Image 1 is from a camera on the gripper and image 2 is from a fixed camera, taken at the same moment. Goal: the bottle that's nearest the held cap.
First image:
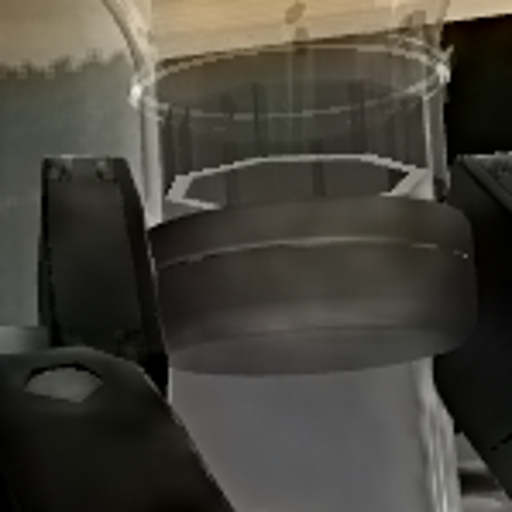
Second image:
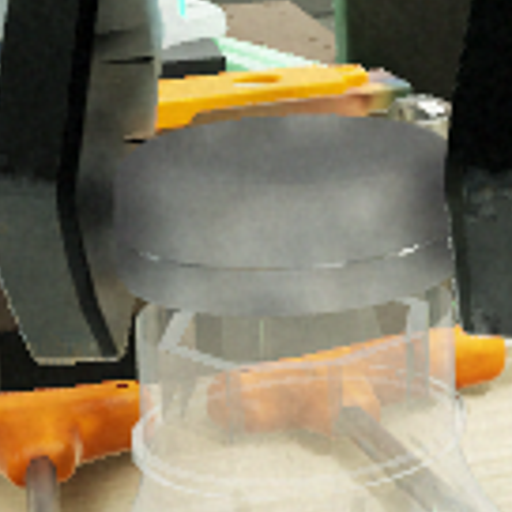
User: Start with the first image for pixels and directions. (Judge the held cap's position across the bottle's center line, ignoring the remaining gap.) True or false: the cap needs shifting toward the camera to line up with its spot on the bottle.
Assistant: False
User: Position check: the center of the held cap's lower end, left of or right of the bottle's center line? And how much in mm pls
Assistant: 0 mm
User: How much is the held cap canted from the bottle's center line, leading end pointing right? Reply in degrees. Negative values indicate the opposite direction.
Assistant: -1
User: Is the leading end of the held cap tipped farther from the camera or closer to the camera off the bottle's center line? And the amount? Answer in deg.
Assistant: 1 degree farther
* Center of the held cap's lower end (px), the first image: (297, 233)
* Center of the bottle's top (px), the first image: (293, 185)
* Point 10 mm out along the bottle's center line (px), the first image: (301, 308)
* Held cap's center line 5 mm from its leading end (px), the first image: (302, 295)
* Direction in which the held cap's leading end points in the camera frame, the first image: [-0.03, -0.97, 0.24]
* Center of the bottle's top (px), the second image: (297, 324)
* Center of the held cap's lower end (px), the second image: (294, 265)
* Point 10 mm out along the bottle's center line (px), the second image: (291, 200)
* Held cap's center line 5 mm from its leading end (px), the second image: (292, 203)
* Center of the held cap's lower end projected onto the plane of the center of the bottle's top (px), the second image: (296, 317)
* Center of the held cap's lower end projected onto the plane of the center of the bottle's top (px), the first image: (294, 181)
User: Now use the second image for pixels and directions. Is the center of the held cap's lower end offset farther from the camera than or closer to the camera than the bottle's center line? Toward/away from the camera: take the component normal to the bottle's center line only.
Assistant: Farther
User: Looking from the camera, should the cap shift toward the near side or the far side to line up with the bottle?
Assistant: Near side
